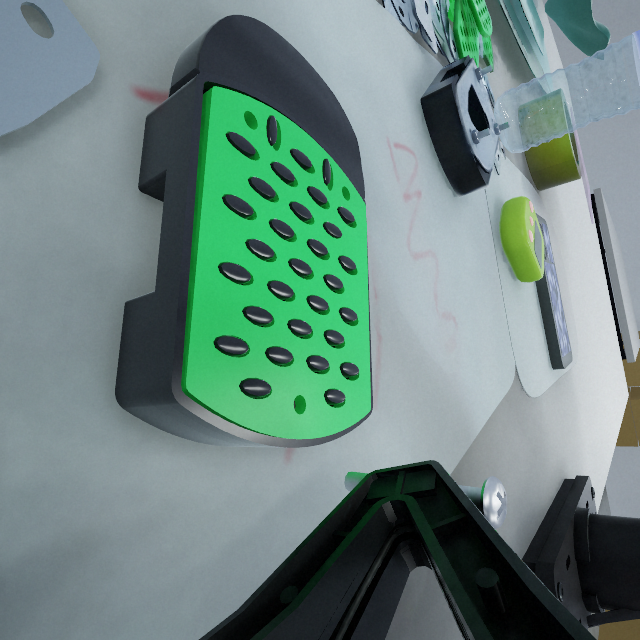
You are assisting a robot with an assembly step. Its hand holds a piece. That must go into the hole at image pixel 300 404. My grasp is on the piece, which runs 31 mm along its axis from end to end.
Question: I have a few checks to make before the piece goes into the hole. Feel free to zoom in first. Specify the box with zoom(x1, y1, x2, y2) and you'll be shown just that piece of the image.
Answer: zoom(200, 370, 470, 640)
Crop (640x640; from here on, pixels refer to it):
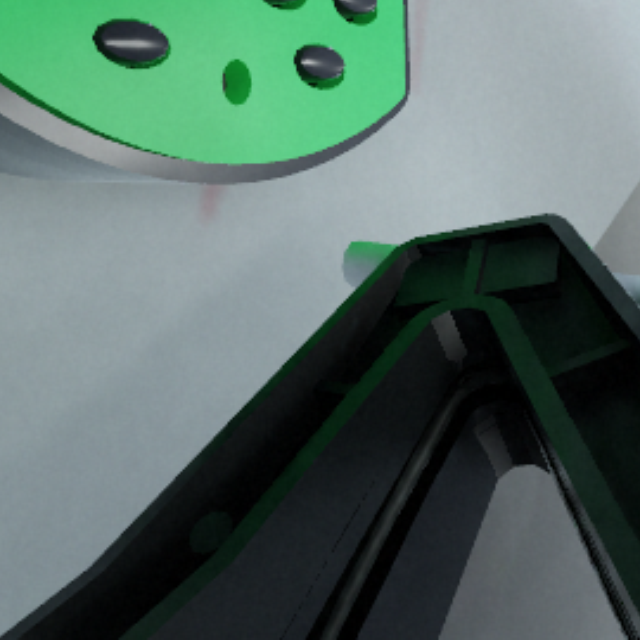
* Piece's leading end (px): [356, 263]
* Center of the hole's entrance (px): [237, 82]
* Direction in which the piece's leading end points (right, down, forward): [-0.73, 0.13, 0.67]
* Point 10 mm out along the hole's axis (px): [322, 77]
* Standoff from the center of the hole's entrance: 11 mm
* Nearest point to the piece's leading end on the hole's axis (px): [334, 76]
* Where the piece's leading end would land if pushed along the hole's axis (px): [255, 256]
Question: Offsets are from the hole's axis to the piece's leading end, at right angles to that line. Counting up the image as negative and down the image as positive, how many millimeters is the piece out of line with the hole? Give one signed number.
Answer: +16 mm
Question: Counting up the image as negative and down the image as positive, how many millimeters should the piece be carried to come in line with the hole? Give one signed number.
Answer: -16 mm
